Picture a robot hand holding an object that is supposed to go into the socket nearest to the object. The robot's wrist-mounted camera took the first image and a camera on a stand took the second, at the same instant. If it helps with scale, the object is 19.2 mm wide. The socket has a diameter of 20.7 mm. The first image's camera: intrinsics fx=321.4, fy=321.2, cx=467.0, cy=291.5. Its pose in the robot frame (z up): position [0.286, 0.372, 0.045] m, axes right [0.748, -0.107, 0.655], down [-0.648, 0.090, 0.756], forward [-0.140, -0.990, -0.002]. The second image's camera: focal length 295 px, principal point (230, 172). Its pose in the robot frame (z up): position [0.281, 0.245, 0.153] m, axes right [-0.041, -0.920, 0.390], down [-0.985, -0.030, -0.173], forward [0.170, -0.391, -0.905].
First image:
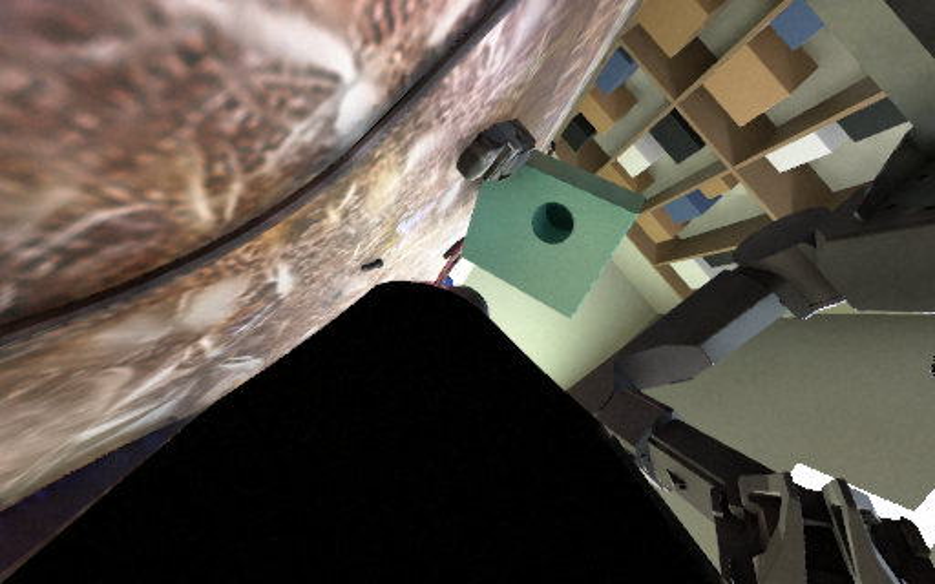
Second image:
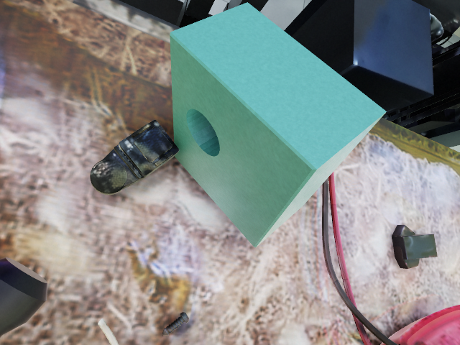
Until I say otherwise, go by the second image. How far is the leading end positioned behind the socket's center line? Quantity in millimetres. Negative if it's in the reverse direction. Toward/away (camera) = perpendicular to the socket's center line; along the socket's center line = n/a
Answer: -2.0

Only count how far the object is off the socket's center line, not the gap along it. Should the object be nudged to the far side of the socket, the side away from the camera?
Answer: Yes

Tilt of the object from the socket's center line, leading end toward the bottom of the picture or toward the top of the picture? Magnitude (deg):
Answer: up, 18 degrees

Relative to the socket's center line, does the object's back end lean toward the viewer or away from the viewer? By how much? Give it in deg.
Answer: toward, 7 degrees

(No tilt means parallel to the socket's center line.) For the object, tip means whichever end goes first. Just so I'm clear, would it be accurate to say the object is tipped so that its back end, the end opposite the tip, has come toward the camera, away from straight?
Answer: Yes
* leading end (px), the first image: (472, 300)
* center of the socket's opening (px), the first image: (551, 223)
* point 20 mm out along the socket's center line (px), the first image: (538, 236)
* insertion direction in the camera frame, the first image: [0.50, -0.43, 0.75]
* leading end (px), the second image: (27, 270)
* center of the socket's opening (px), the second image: (202, 133)
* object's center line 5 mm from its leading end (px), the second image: (12, 286)
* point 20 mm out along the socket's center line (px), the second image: (159, 158)
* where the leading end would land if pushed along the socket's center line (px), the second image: (215, 150)
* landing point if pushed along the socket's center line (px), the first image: (541, 236)
